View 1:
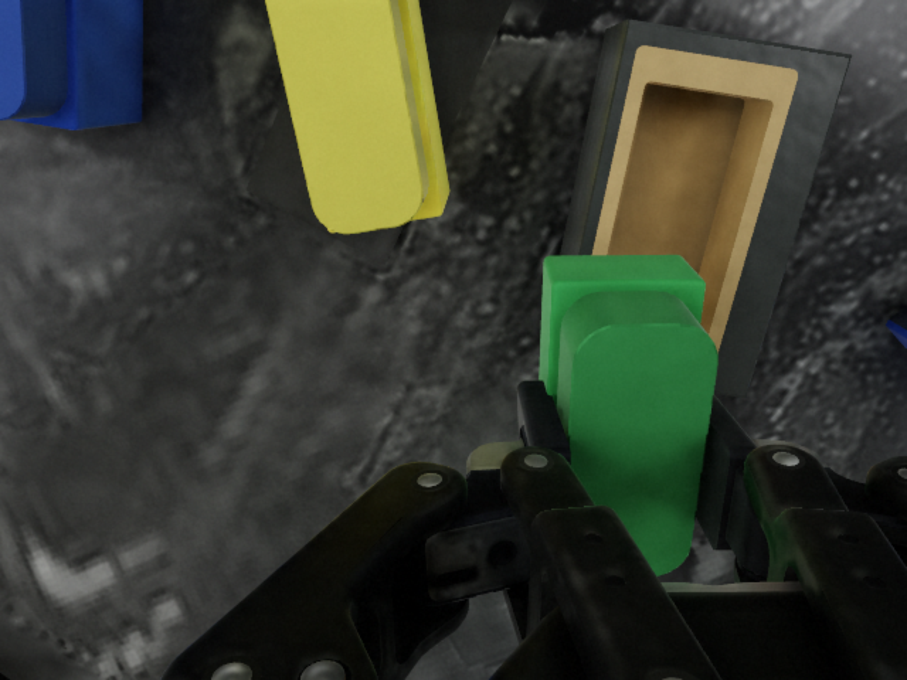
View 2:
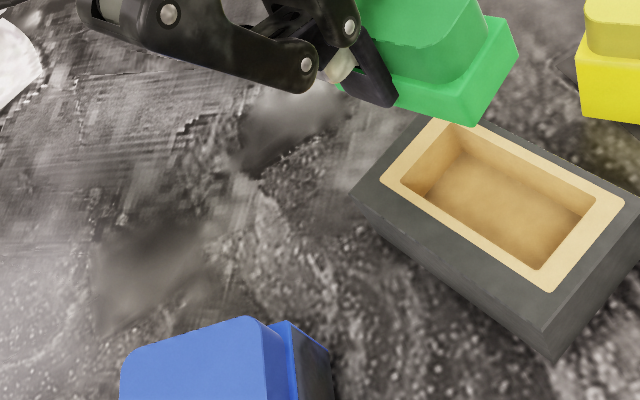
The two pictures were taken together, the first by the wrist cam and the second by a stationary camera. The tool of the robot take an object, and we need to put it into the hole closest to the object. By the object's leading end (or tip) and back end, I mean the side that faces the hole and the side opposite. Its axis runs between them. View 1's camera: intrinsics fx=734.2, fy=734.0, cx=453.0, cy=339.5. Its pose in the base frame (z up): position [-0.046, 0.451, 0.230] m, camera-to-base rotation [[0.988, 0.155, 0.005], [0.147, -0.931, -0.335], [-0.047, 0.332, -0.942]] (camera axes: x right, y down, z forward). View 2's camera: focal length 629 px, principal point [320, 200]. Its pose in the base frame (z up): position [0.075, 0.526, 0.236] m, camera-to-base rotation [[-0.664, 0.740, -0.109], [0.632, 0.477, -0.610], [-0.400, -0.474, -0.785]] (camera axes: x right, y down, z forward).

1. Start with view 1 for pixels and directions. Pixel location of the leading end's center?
[603, 379]

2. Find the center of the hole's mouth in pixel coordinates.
[678, 218]

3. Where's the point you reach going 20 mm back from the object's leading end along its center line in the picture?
[619, 421]

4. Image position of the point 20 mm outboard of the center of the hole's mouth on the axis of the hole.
[698, 233]

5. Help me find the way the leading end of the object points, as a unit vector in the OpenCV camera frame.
[0.01, -0.40, 0.92]

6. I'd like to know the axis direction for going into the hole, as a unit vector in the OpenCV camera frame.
[0.05, -0.33, 0.94]

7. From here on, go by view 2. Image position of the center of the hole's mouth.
[490, 189]

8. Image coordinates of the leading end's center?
[421, 73]

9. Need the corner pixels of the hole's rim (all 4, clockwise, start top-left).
[451, 121], [598, 198], [537, 272], [398, 181]

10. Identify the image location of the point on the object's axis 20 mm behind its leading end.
[400, 36]

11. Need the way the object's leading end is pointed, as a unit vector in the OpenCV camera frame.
[0.47, 0.47, 0.75]

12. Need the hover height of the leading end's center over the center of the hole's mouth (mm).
27.4 mm

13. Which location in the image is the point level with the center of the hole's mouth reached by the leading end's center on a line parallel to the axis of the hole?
[440, 116]

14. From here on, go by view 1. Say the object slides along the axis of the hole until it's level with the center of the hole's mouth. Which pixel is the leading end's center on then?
[589, 342]

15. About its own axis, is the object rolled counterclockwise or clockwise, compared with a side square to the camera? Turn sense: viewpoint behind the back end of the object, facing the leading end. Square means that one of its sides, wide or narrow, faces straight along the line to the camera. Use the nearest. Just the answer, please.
Clockwise

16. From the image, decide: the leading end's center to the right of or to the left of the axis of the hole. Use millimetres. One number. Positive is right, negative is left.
-20.9

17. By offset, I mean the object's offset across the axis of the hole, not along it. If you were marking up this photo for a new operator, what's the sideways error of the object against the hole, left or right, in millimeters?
Left, 20.9 mm

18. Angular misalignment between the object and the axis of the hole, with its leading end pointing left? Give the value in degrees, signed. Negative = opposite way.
+2

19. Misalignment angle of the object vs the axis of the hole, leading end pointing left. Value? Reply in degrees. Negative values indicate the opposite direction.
+2

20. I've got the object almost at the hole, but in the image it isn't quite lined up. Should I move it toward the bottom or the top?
top

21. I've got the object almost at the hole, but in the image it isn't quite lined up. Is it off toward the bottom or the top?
bottom

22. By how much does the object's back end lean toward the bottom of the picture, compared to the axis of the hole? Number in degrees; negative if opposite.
+4

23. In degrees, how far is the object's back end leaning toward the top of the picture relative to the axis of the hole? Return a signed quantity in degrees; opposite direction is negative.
-4

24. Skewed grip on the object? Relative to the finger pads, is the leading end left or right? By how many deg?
0°

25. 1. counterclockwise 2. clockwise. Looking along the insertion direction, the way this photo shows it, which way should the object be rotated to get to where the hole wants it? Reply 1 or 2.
2

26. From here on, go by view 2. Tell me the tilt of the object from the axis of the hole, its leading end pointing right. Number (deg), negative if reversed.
+4

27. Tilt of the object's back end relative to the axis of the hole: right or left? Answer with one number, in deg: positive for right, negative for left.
-4
